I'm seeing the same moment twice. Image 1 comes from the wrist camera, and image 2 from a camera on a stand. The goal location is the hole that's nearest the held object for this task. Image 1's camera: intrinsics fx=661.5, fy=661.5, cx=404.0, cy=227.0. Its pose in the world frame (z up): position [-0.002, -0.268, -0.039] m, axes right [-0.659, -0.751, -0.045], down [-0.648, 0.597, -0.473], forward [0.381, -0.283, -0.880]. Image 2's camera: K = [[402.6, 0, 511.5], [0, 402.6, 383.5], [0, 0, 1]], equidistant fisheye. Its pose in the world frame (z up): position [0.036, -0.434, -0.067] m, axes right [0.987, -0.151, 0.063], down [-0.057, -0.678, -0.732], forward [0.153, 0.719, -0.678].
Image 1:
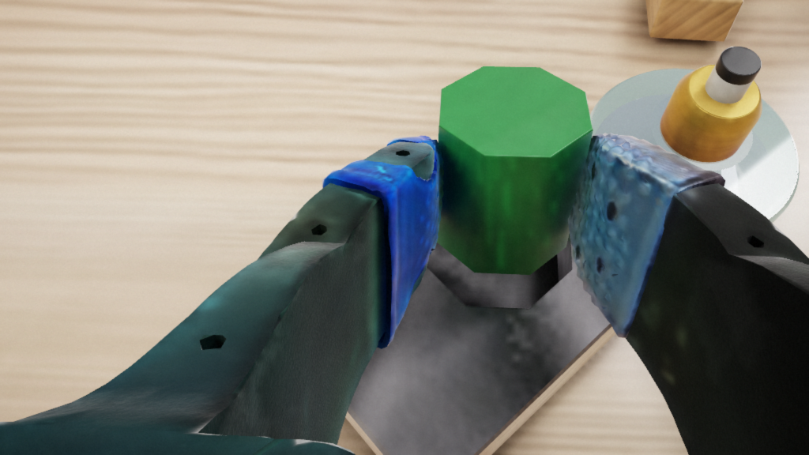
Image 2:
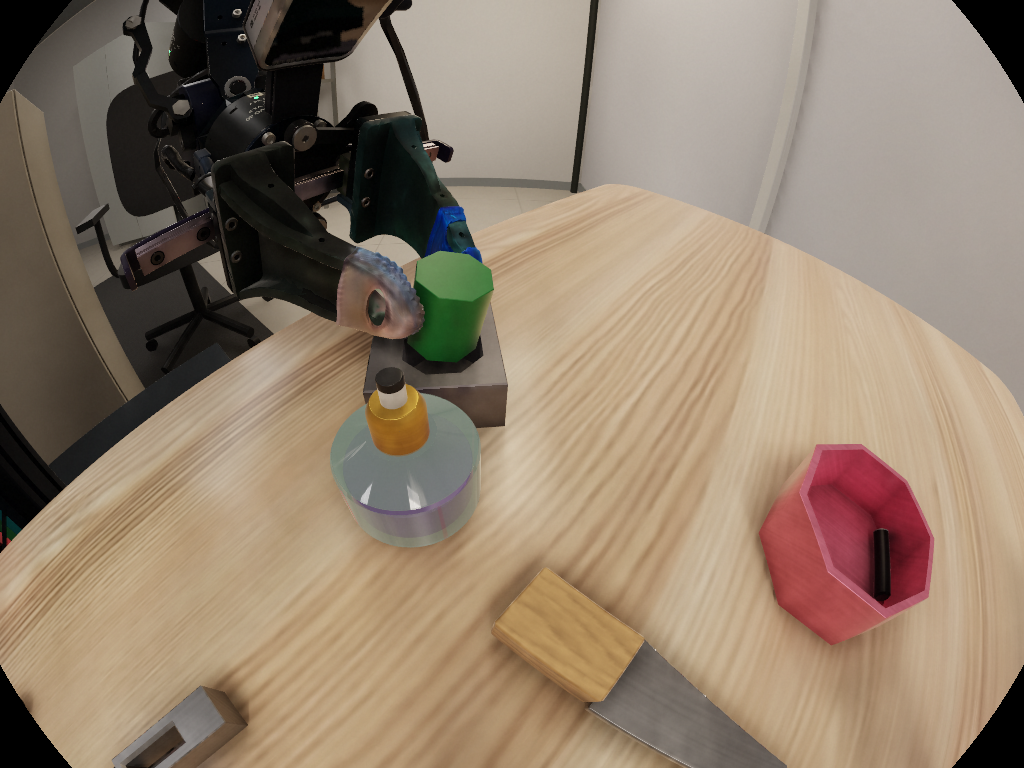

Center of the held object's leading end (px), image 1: (500, 226)
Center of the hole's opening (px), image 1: (497, 239)
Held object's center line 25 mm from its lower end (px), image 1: (512, 122)
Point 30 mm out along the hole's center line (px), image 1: (511, 153)
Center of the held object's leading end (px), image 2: (441, 335)
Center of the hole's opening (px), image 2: (442, 347)
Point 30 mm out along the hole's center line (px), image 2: (438, 273)
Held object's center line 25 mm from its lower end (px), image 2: (453, 281)
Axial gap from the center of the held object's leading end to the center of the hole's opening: 5.3 mm
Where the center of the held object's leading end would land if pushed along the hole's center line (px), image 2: (442, 347)
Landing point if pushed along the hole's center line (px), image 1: (498, 238)

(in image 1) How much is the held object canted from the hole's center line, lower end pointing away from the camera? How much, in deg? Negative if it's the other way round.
-15

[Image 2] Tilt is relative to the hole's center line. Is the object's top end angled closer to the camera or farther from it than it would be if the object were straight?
It's angled closer to the camera.

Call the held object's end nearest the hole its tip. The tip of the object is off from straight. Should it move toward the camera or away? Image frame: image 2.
toward
